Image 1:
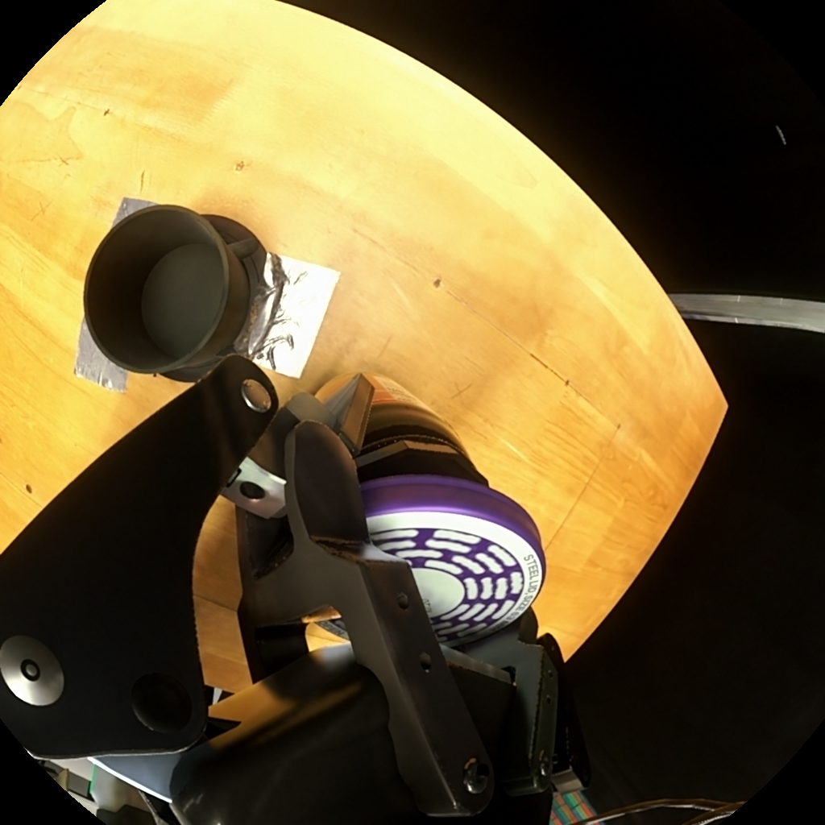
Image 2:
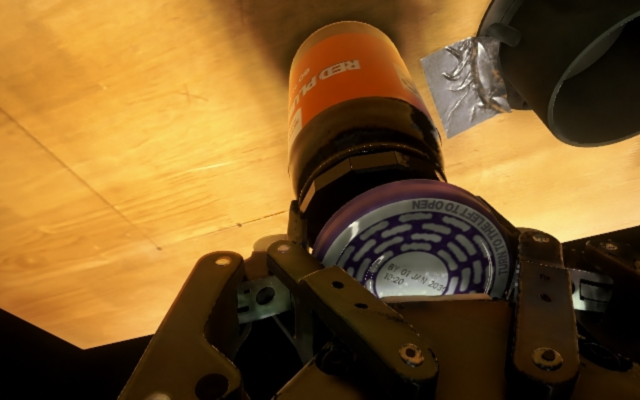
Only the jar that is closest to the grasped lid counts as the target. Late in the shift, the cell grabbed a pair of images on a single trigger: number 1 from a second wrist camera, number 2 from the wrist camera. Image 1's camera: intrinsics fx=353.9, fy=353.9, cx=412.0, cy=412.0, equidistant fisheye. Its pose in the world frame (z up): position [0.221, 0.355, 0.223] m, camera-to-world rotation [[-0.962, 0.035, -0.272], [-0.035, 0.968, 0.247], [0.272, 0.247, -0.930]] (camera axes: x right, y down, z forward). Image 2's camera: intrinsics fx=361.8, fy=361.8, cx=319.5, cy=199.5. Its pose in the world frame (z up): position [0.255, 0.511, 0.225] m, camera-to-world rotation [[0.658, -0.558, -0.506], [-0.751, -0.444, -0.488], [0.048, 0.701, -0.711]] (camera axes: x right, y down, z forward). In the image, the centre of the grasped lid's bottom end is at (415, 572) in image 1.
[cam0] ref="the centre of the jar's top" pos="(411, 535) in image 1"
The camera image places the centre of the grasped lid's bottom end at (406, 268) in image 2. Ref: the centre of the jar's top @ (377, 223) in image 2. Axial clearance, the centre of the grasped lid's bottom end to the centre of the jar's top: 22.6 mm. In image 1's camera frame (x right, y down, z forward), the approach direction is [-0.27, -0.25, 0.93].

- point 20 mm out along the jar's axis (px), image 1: (431, 573)
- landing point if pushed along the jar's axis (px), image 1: (395, 528)

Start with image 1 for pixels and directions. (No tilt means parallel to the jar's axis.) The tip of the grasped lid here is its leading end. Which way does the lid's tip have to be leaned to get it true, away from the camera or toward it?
Away

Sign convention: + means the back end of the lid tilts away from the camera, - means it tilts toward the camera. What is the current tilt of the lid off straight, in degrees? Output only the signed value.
+7

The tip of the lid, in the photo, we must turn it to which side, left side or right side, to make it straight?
left

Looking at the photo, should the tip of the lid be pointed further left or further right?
It should be pointed further left.

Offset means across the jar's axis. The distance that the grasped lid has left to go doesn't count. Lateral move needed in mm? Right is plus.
3.7 mm

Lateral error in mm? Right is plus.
-3.7 mm

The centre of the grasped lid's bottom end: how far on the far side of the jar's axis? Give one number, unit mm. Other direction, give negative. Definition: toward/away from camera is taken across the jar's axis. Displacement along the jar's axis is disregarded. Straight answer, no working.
-5.2

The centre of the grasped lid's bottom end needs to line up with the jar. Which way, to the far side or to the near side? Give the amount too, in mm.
far side, 5.2 mm
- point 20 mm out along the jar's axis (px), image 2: (386, 265)
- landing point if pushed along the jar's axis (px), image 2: (393, 219)
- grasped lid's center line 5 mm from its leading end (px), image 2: (409, 277)

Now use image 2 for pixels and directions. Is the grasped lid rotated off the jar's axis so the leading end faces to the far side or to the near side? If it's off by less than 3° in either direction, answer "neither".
far side

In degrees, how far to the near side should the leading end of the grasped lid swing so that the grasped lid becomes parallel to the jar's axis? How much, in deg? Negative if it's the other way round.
19
